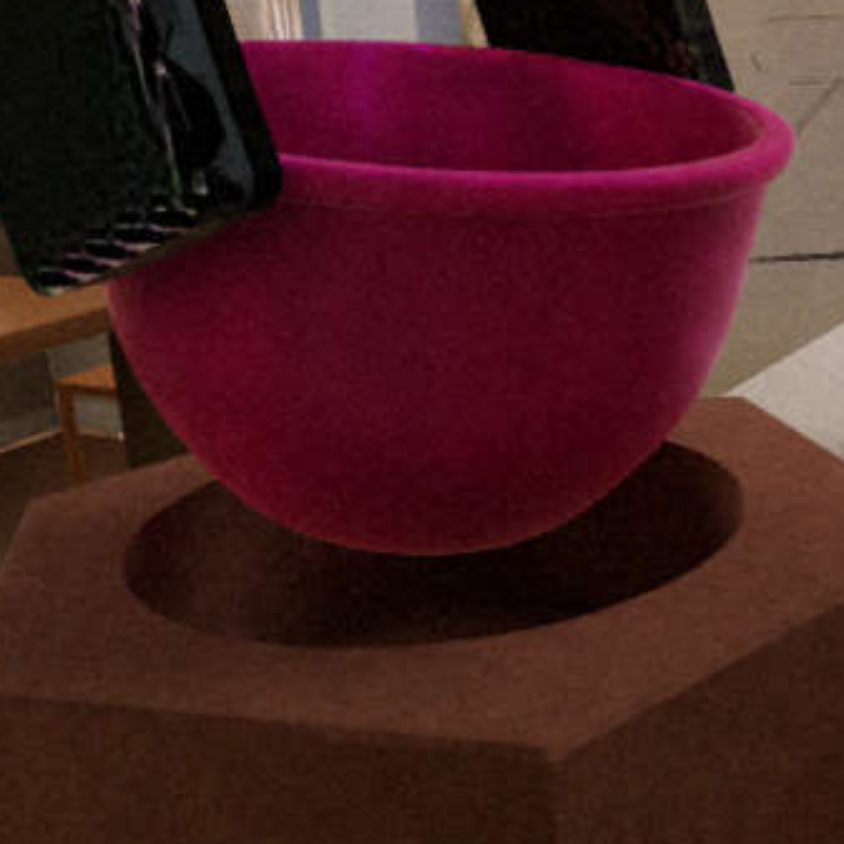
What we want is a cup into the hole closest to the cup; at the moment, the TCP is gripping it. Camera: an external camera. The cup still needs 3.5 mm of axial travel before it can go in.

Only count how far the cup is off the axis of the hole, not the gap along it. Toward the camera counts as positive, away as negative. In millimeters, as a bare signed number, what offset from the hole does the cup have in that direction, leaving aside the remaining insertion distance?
-2.9

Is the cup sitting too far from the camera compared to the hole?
Yes

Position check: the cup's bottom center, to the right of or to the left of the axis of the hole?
left

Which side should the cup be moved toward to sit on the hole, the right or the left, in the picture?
right

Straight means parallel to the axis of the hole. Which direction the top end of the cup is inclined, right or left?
It is inclined to the right.

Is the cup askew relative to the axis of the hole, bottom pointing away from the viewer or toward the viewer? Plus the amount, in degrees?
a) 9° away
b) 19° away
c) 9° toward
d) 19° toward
a
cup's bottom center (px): [409, 468]
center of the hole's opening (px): [432, 511]
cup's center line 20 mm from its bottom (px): [421, 261]
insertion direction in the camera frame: [0.10, 0.97, 0.23]
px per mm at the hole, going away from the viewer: 3.7
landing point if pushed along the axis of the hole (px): [413, 503]
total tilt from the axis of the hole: 12°
